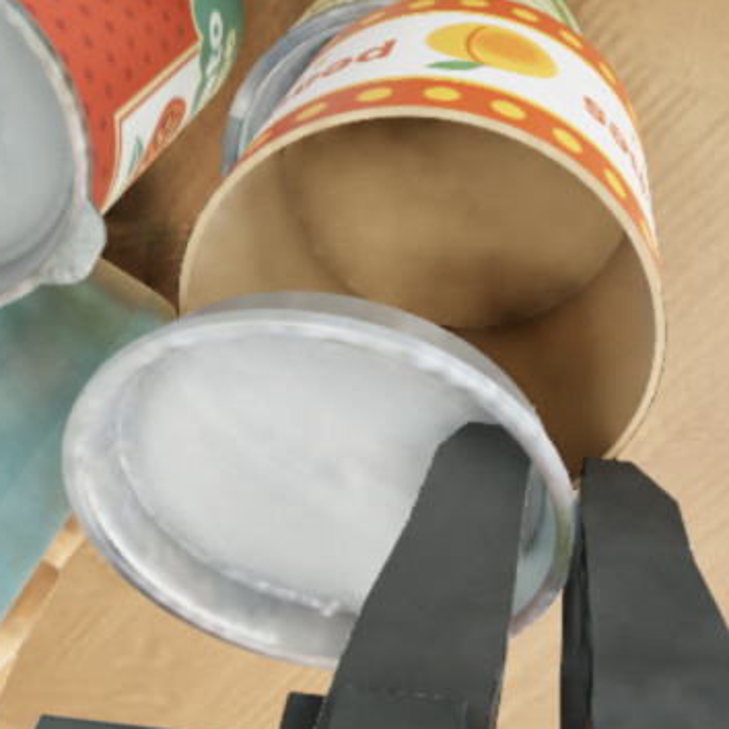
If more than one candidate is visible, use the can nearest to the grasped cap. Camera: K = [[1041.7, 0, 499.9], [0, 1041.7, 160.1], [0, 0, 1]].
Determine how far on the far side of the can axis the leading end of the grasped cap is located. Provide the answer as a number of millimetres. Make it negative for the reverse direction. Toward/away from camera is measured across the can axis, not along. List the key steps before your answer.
Leading end at (333,463), can at (419,334)
Gap along the axis ≈ 6.4 mm
Pushed straight in, it lands at (343,433)
Its miss has a component of 115.9 px away from the camera
Scale that way ≈ 5.96 px/mm
Offset = 115.9 / 5.96 = 19.4 mm
=> 19.4
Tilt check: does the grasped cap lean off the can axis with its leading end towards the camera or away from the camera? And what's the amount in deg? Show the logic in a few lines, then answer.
Leading end at (333,463)
10 mm back along its center line: (315,524)
If it were straight, that would be at (316,516)
The difference has a component of 9.0 px away from the camera
At about 6.0 px/mm, that's 9.0 / 6.0 = 1.5 mm
Its tail end leans asin(1.5 / 10) = 9° that way, so its leading end points towards the camera
=> 9 degrees towards
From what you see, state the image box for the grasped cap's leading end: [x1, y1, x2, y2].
[115, 289, 556, 602]
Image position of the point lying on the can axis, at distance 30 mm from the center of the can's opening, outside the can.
(380,489)
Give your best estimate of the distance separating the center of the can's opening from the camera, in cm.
14.2 cm
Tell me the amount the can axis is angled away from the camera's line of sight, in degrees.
34
